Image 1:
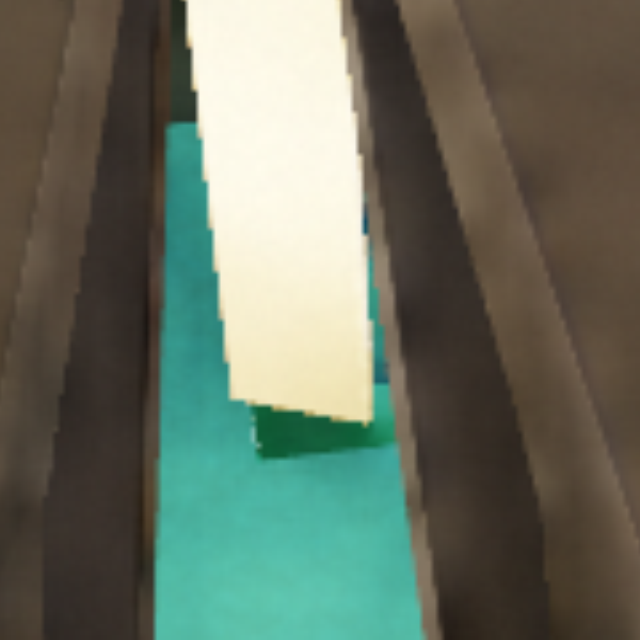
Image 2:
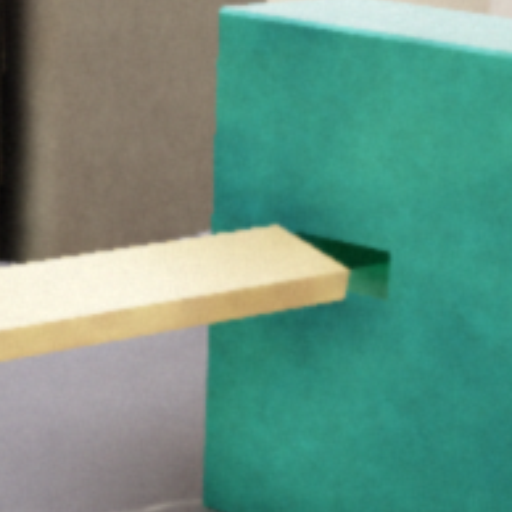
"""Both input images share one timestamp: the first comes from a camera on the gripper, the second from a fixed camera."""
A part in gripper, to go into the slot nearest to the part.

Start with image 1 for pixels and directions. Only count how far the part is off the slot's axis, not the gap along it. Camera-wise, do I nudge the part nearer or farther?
farther
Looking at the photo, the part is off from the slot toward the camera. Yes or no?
Yes
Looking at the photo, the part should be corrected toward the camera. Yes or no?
No
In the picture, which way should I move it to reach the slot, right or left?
right
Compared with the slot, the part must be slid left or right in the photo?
Right
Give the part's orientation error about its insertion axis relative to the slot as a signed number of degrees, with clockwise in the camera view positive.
13.7°
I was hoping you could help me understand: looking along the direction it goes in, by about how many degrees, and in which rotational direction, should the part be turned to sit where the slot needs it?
13.7° counterclockwise
